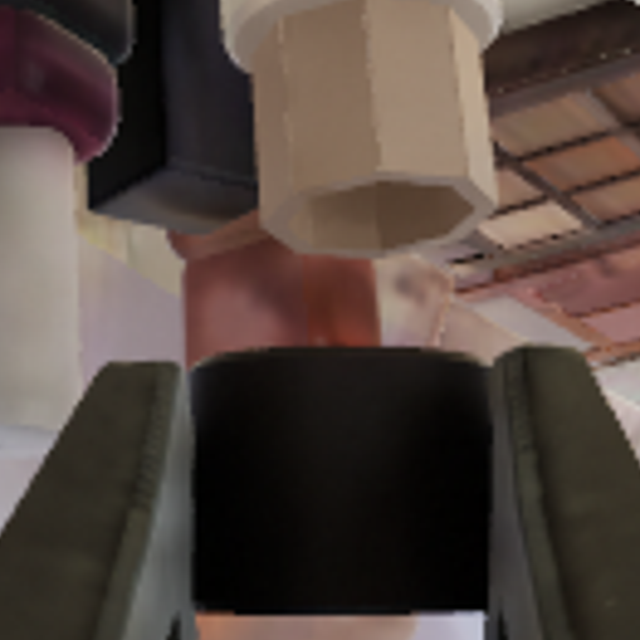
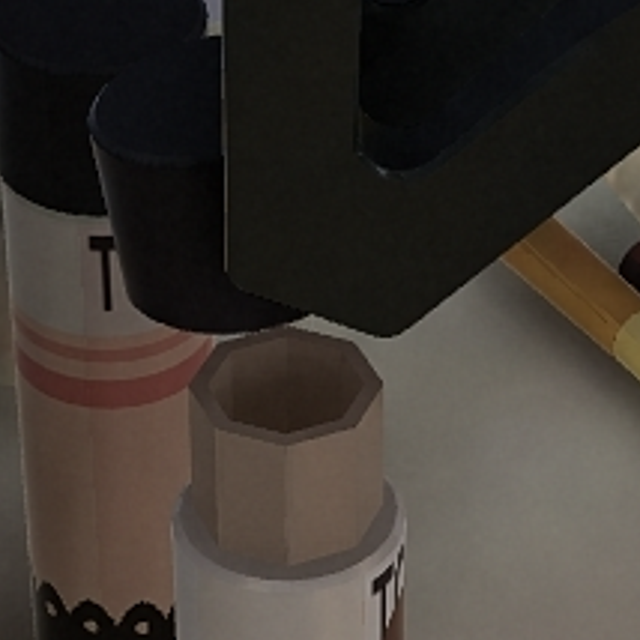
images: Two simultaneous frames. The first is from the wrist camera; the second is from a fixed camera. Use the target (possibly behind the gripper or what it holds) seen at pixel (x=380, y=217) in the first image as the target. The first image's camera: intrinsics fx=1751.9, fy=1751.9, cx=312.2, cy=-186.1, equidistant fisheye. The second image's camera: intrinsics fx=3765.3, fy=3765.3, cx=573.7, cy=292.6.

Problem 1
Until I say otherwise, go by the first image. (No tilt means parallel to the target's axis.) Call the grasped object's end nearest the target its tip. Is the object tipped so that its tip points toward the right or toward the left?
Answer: Its tip points toward the right.
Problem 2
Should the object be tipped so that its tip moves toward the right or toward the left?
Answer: Its tip should move toward the left.
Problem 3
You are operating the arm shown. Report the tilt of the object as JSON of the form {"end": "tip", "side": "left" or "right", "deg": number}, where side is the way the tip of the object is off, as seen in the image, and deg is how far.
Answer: {"end": "tip", "side": "right", "deg": 4}
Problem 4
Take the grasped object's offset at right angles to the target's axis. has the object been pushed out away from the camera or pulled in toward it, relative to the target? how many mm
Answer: pushed out away from the camera, 2.6 mm
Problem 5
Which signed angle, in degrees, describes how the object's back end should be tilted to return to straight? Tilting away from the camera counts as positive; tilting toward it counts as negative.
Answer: -9°
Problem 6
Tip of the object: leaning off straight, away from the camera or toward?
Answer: Toward
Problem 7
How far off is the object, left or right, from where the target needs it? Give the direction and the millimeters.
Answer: 3.2 mm left
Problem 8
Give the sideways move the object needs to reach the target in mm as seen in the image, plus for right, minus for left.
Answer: +3.2 mm
